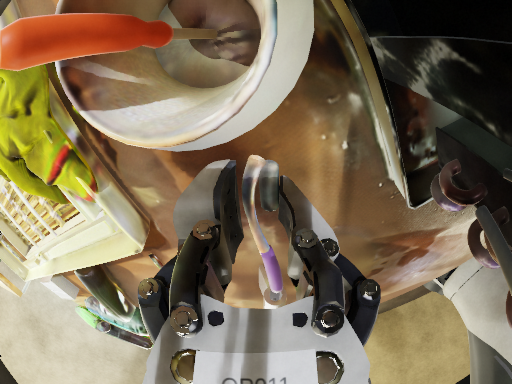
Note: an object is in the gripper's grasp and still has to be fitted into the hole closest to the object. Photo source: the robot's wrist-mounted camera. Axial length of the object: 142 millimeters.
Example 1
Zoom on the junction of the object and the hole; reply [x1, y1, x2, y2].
[220, 240, 320, 340]
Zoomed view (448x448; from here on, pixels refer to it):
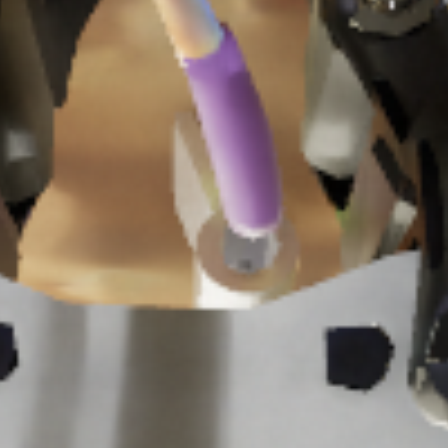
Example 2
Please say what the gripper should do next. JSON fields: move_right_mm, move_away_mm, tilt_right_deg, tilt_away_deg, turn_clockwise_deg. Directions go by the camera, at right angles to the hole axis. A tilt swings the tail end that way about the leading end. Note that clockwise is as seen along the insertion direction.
{"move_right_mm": -0.5, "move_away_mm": 2.6, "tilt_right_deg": 8, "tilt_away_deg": 3, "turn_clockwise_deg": 0}
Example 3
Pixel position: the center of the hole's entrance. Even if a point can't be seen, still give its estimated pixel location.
(248, 246)
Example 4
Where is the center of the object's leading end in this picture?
(254, 212)
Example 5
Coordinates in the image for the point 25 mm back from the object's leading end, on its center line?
(243, 155)
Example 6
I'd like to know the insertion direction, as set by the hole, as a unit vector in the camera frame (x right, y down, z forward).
[0.01, 0.80, 0.60]
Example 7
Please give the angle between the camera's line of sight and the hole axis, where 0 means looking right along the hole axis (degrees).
27
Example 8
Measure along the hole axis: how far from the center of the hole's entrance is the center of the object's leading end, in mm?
21.5 mm
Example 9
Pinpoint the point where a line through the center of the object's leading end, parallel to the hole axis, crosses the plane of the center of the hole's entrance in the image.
(249, 256)
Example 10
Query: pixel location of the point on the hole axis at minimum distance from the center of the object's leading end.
(253, 202)
